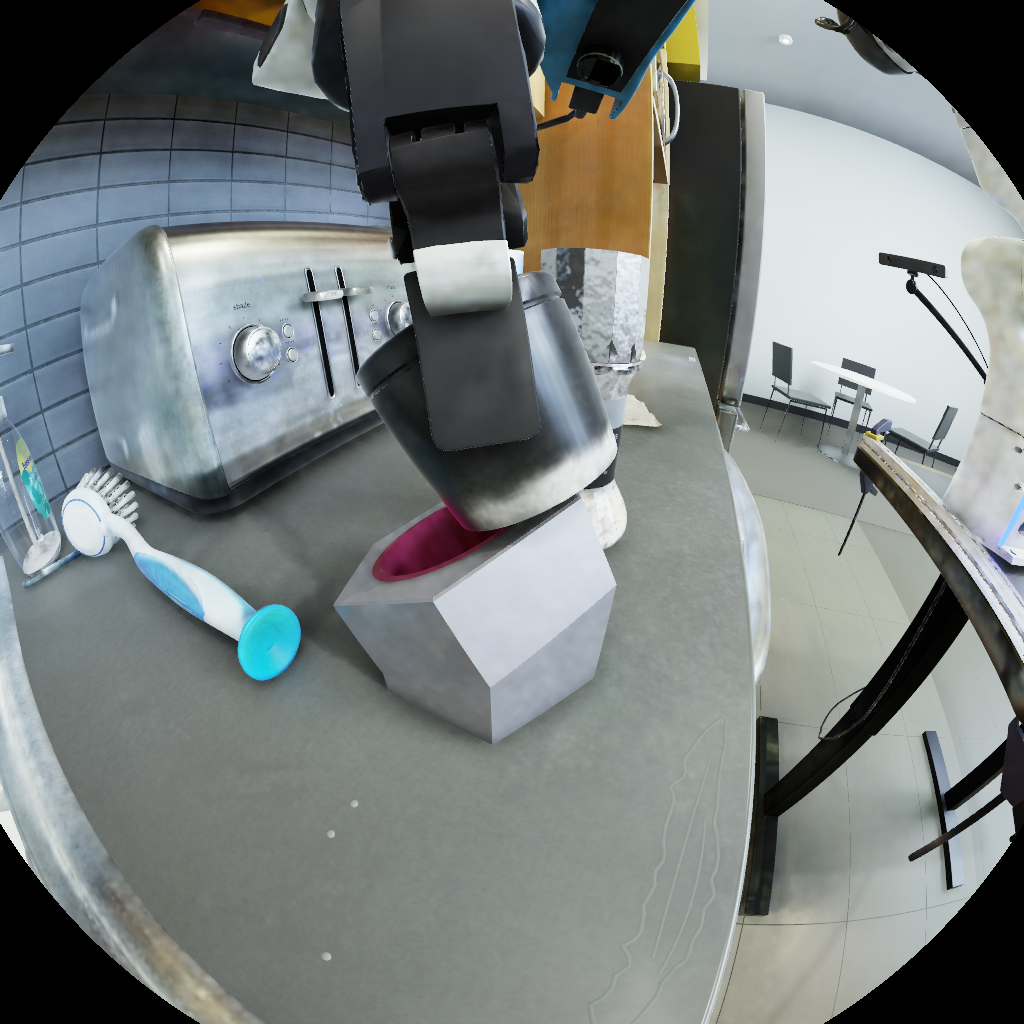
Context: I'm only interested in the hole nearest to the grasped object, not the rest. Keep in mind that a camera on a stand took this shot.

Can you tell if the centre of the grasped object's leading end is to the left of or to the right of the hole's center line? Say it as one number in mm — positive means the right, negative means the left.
29.6
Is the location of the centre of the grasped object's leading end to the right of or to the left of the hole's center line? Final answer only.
Right
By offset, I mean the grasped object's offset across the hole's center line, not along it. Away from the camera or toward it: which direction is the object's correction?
Away from the camera.
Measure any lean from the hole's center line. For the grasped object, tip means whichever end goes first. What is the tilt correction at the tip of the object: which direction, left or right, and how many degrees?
Left, 3°
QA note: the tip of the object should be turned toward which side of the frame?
Left
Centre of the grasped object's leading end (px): [537, 482]
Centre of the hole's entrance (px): [453, 525]
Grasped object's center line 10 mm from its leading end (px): [522, 452]
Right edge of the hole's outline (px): [529, 487]
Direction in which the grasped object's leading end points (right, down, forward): [0.46, 0.83, 0.30]
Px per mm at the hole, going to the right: 2.9
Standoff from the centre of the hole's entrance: 6.1 mm
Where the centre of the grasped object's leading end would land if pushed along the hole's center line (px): [546, 501]
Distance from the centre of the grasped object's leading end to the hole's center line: 36.3 mm
